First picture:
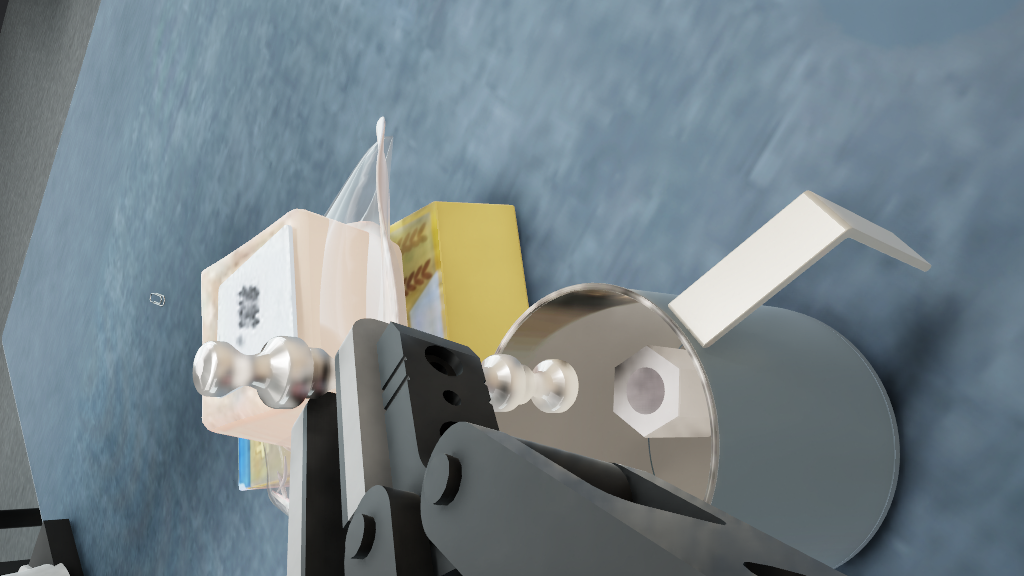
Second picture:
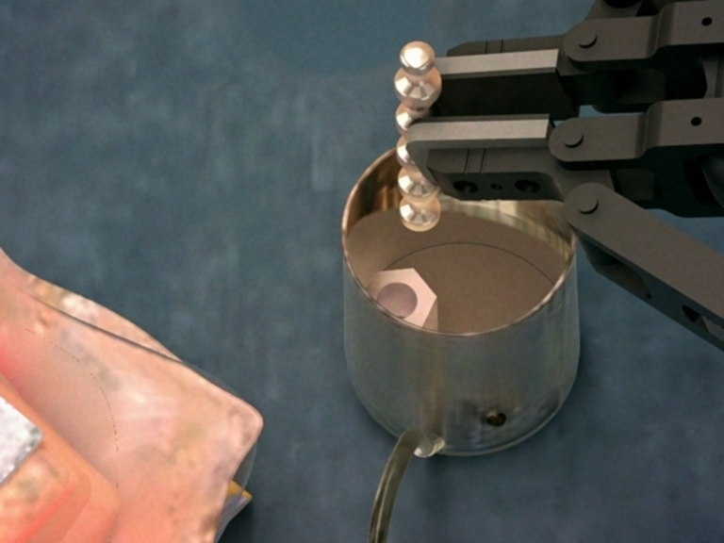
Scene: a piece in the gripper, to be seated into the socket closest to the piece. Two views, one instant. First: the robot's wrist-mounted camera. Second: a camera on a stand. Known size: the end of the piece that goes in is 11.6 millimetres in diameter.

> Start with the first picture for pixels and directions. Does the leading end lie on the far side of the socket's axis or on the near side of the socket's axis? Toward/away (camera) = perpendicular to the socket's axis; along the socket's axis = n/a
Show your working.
The first picture: leading end at (560, 386), socket at (645, 390)
The second picture: leading end at (419, 214), socket at (396, 300)
Let g be the gap along the axis, d the offset away from the first picture's camera, and s the offset downward in the first picture
s ≈ 0.1 mm
In the first picture it looks 18.3 mm out along the axis: 0.58 g + 0.81 d = 18.3
In the second picture it looks 23.7 mm out along the axis: 0.44 g - 0.47 d - 0.76 s = 23.7
Solving: g = 44.3 mm, d = -9.1 mm
Answer: near side
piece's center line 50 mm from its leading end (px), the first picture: (369, 376)
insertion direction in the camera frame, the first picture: [0.71, 0.13, 0.69]
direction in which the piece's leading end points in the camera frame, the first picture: [0.71, 0.12, 0.70]
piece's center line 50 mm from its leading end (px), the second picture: (418, 119)
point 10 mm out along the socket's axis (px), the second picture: (395, 286)
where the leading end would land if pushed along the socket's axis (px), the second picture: (422, 285)
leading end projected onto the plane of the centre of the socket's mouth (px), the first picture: (674, 393)
